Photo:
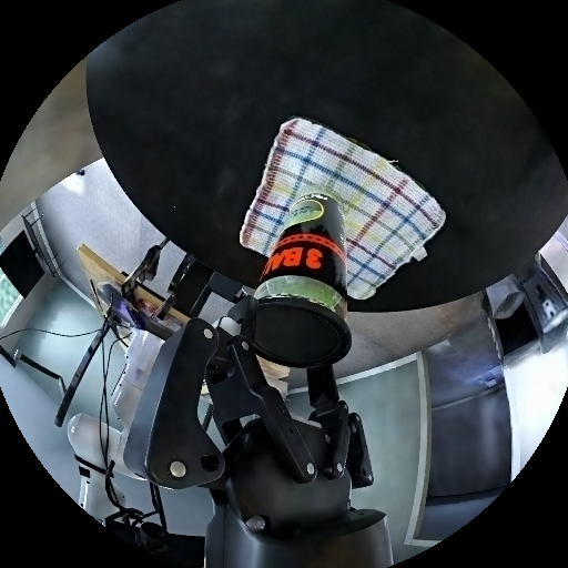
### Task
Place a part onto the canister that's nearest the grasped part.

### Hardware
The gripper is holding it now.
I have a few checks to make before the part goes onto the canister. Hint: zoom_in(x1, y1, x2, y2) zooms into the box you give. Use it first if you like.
zoom_in(200, 240, 370, 410)
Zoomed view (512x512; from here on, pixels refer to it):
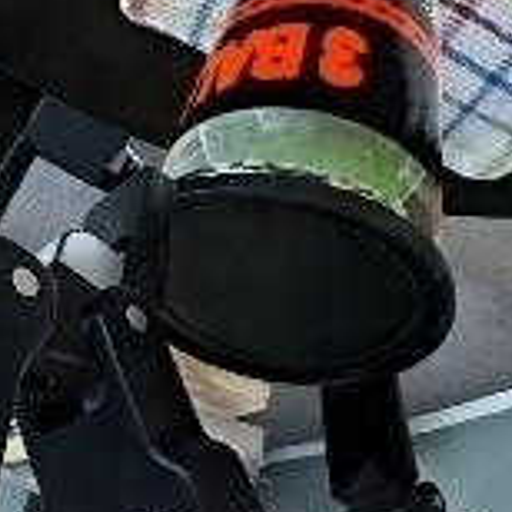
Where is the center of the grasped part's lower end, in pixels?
[280, 291]
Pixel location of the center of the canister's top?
[285, 275]
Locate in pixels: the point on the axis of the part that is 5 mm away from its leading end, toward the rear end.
[276, 309]
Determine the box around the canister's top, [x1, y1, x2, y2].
[136, 171, 442, 344]
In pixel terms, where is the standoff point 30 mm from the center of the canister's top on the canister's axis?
[260, 390]
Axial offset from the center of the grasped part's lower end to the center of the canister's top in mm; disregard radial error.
4.8 mm
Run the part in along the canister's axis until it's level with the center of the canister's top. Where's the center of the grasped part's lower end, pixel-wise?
[284, 274]
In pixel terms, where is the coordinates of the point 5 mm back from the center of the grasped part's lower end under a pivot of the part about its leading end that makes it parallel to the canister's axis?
[276, 310]
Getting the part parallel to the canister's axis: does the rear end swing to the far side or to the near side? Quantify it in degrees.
far side, 4 deg
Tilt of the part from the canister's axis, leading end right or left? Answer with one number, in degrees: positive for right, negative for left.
0
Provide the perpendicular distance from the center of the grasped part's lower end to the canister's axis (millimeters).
0.3 mm
